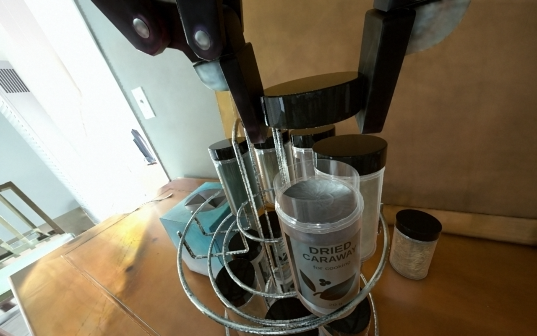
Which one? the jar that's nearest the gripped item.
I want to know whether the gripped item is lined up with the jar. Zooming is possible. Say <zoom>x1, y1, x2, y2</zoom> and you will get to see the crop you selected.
<zoom>220, 30, 390, 200</zoom>
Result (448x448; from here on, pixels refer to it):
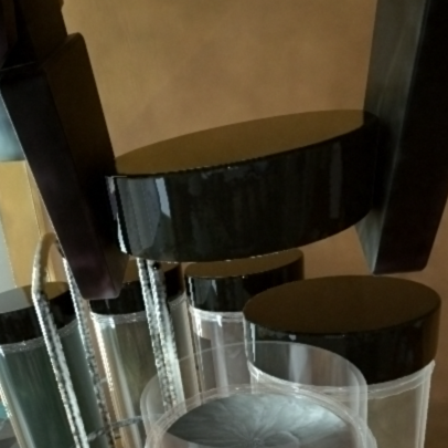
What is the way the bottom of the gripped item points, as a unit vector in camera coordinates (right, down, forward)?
[0.20, 0.82, 0.53]
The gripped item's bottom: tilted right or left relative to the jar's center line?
Left
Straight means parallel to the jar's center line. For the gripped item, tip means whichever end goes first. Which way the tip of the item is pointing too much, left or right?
It points too much to the left.
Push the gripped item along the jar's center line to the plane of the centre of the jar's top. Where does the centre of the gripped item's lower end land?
(246, 358)
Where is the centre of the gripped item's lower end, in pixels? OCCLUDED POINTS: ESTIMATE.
(233, 215)
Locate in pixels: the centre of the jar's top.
(244, 384)
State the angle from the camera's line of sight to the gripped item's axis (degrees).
74
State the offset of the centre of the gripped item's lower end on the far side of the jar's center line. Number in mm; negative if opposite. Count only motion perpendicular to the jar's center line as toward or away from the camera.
11.3
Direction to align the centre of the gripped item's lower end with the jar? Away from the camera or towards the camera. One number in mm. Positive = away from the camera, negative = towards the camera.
-11.3
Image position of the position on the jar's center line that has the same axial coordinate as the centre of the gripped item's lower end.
(228, 227)
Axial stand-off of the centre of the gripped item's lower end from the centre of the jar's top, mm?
28.8 mm
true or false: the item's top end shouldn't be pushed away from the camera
false
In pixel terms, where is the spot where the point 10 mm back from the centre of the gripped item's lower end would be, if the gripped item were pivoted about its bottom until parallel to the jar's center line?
(227, 155)
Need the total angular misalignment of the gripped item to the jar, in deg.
8
